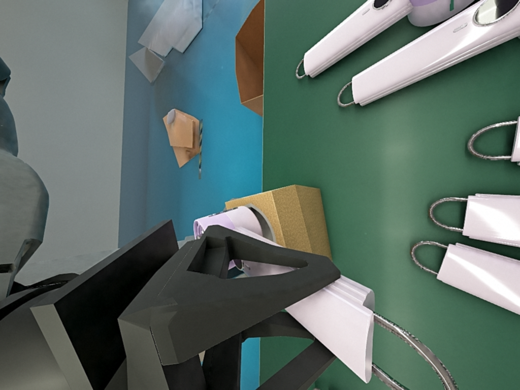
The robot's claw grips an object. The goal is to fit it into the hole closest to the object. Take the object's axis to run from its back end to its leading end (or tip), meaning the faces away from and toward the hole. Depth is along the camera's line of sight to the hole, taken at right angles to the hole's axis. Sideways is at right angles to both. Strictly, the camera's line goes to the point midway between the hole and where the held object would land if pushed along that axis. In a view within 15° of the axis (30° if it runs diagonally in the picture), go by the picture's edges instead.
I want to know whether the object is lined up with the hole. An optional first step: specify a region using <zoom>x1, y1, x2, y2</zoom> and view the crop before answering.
<zoom>190, 150, 310, 270</zoom>
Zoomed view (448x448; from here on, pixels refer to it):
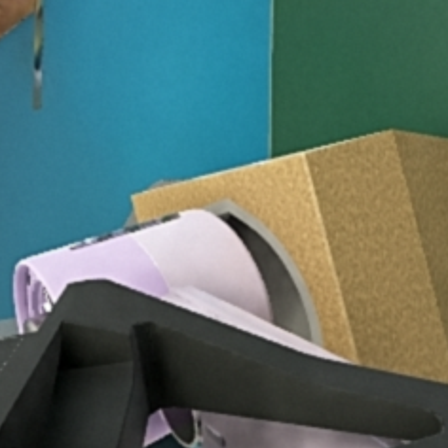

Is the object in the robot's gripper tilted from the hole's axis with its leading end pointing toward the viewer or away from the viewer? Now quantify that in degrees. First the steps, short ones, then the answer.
If it were straight, the object would be seen about 60° from end-on
It's seen about 62° from end-on
Its back end leans 62 - 60 = 2° away from the viewer, so its leading end points toward the viewer
=> 2° toward

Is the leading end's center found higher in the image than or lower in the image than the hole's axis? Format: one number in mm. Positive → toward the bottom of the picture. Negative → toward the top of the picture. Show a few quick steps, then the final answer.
Leading end at (219, 295), hole at (241, 311)
Gap along the axis ≈ 4.4 mm
Pushed straight in, it lands at (229, 291)
Its miss has a component of 23.7 px toward the top of the picture
Scale that way ≈ 2.91 px/mm
Offset = 23.7 / 2.91 = 8.1 mm
=> -8.1

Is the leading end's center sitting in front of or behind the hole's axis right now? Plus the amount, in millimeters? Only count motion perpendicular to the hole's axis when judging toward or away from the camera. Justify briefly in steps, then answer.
Leading end at (219, 295), hole at (241, 311)
Gap along the axis ≈ 4.4 mm
Pushed straight in, it lands at (229, 291)
Its miss has a component of 3.8 px away from the viewer
Scale that way ≈ 1.5 px/mm
Offset = 3.8 / 1.5 = 2.5 mm
=> 2.5 mm behind
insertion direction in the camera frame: [0.76, -0.21, 0.62]
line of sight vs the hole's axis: 59°
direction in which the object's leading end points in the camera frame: [0.78, -0.22, 0.58]
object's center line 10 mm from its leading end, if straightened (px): (195, 306)
